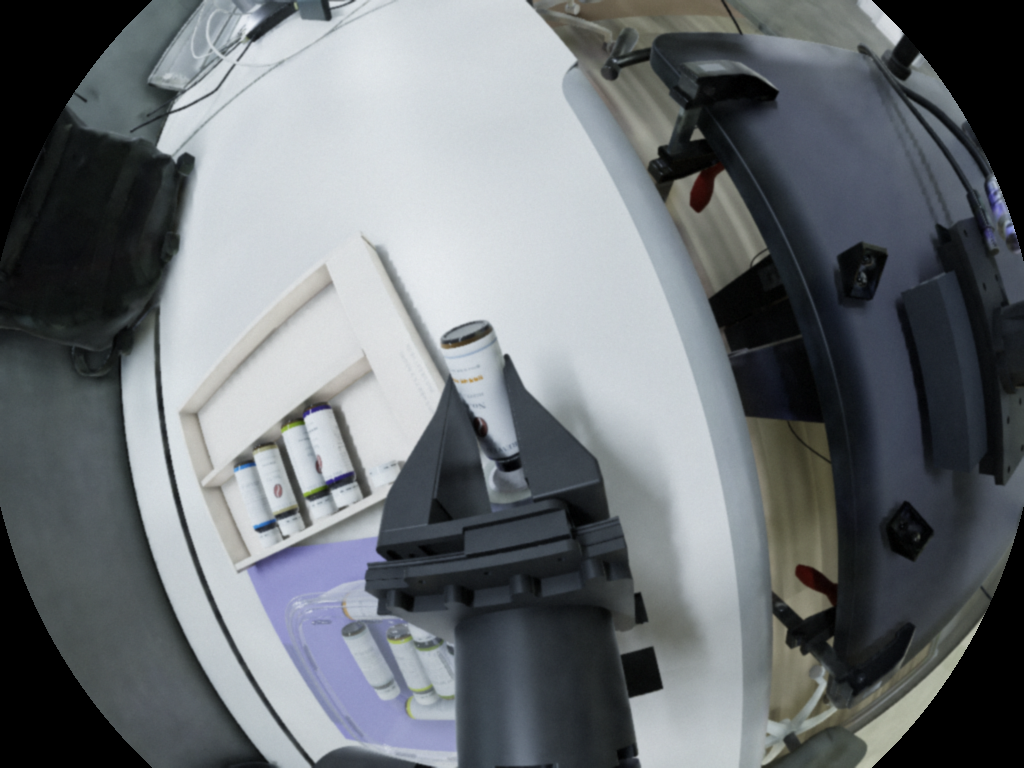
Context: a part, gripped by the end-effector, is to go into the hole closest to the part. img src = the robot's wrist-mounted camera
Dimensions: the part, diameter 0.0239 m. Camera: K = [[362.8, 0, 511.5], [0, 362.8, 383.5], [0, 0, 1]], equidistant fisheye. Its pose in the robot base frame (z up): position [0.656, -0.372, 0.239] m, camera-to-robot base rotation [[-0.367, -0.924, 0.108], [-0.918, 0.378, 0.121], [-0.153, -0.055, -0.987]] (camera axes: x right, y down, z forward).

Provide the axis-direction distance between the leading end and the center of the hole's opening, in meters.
0.0101 m
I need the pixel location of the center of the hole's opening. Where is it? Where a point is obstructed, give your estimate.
x=518, y=469
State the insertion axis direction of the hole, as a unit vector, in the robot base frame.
[-0.88, 0.00, -0.48]
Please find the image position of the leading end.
x=512, y=460
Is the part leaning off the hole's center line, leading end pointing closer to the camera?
no
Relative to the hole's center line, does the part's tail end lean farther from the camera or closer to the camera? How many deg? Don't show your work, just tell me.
closer, 3 deg
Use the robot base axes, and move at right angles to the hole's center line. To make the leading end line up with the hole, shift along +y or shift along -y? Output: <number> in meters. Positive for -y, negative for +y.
-0.0008
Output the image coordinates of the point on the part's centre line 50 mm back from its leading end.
x=479, y=371
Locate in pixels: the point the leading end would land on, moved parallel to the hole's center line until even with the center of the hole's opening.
x=520, y=474
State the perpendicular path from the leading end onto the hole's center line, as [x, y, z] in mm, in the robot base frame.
[2.2, 0.8, -4.1]
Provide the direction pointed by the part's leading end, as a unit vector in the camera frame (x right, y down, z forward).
[0.29, 0.86, 0.41]
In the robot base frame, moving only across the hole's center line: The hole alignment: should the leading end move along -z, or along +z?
-z
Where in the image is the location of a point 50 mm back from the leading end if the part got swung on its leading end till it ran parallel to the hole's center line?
x=467, y=374
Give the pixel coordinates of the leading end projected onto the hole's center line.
x=510, y=455
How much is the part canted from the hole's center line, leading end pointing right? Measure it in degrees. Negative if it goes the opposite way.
-6
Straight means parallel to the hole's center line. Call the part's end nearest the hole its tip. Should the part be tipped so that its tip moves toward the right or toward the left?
Its tip should move toward the right.
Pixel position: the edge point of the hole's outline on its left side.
x=493, y=482
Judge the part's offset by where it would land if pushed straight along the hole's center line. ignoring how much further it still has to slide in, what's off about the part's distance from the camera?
it's too close
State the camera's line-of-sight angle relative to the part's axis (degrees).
54 deg
